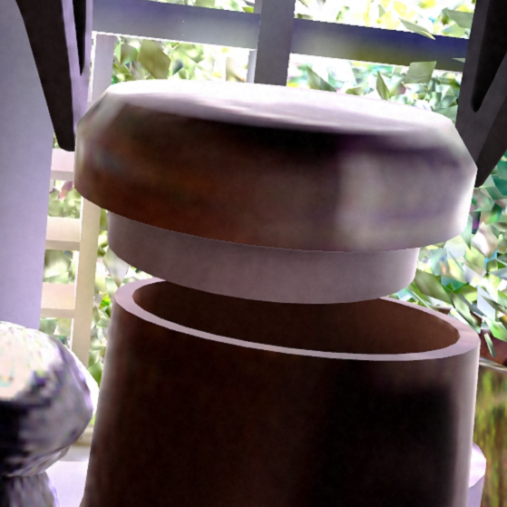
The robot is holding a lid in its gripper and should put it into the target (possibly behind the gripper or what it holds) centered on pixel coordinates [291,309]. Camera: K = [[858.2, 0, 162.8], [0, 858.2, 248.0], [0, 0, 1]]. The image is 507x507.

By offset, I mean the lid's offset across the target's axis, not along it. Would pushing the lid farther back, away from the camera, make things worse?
No
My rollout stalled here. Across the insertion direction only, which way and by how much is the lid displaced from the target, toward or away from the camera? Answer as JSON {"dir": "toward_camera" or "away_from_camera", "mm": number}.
{"dir": "toward_camera", "mm": 5.1}
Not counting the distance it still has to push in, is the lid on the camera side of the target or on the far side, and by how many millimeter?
On the camera side, 5.1 mm.
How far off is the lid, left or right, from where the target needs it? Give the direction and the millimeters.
8.6 mm left
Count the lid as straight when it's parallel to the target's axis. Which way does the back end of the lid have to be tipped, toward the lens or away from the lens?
Away from the lens
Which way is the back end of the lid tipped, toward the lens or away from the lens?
Toward the lens
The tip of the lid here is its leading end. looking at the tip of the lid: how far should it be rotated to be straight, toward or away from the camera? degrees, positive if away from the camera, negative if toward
-8.6°
